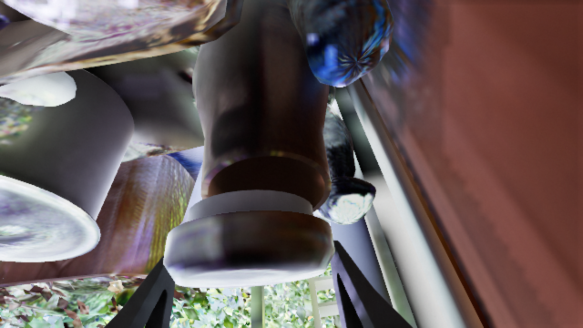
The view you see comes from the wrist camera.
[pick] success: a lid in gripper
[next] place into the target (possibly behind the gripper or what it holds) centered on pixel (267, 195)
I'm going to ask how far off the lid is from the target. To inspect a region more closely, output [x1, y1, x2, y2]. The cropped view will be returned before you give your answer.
[110, 58, 380, 328]
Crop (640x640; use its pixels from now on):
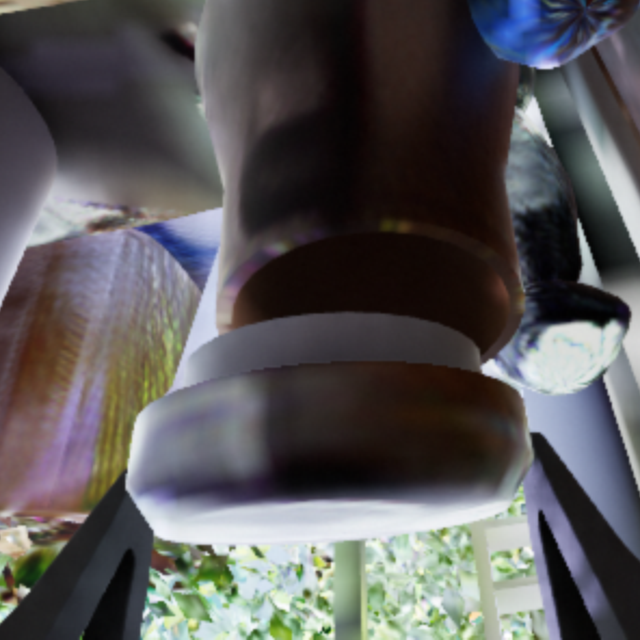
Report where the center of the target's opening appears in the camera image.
(374,325)
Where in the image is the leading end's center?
(338,372)
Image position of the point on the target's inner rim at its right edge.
(508,319)
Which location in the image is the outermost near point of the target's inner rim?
(375,231)
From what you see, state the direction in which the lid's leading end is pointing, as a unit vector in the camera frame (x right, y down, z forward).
[-0.09, -0.86, 0.50]
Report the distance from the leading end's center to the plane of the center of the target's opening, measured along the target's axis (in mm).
18.9 mm
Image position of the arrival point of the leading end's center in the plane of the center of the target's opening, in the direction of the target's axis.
(337,306)
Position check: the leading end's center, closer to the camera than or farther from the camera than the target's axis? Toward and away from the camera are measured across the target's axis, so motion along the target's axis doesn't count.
Closer
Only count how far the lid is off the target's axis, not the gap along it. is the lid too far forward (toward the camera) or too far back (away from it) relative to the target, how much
too far forward, 8.9 mm
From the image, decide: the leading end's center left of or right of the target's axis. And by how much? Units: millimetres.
Left, 9.2 mm
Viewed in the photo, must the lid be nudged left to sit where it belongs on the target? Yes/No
No
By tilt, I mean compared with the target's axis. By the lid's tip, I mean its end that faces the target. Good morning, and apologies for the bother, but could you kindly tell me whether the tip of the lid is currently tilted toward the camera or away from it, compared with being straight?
Toward
